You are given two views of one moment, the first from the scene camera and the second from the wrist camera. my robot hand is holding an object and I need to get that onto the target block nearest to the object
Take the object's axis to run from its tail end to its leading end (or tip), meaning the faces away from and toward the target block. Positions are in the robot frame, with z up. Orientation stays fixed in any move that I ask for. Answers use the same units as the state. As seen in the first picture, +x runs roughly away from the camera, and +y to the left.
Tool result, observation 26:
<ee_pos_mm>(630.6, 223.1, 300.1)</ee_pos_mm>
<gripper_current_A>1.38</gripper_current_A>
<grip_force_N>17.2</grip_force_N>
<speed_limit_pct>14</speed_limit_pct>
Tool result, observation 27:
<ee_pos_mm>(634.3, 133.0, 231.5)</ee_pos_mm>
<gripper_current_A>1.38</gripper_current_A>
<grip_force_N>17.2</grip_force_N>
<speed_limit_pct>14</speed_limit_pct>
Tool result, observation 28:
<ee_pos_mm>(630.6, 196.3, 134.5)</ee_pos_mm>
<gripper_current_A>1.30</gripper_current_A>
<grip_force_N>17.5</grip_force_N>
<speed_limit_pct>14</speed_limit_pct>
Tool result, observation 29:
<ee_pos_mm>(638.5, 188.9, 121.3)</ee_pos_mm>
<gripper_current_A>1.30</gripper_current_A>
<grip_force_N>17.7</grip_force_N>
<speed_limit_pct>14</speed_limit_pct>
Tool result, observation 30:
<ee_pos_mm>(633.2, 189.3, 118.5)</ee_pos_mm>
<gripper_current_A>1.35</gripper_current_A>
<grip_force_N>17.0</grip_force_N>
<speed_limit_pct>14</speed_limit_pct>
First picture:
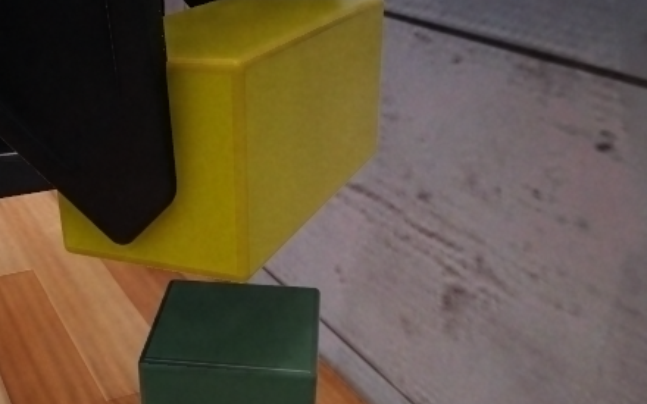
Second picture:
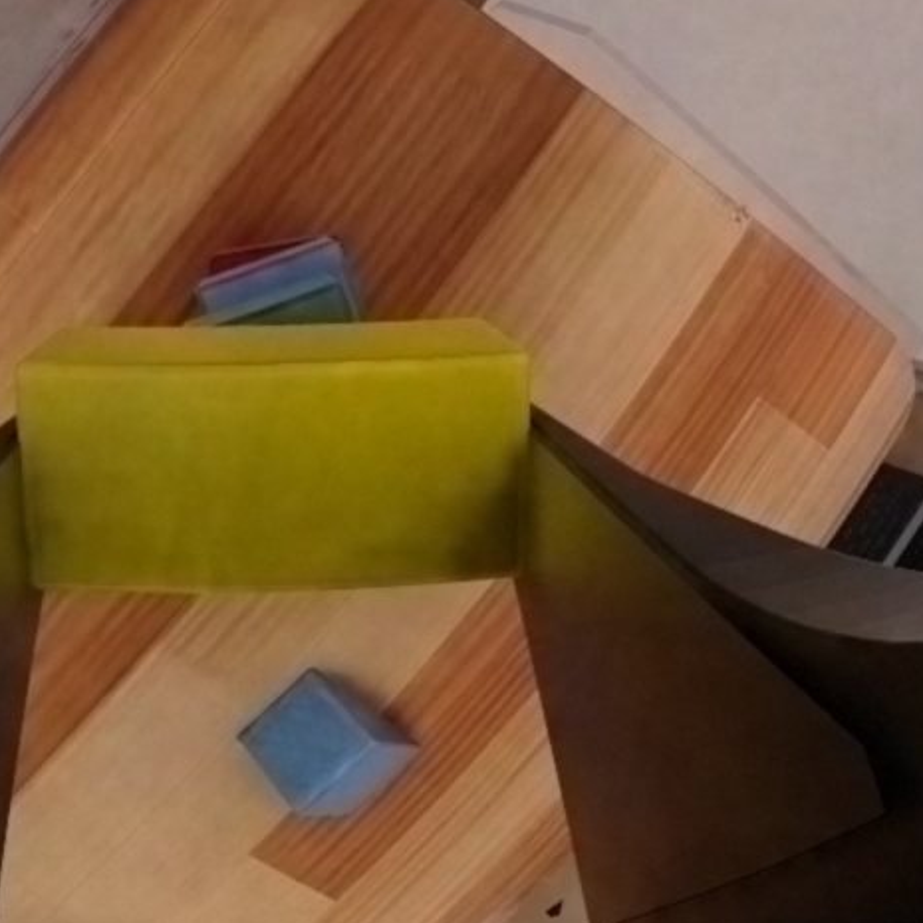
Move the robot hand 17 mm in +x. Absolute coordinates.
(650.2, 189.3, 118.5)
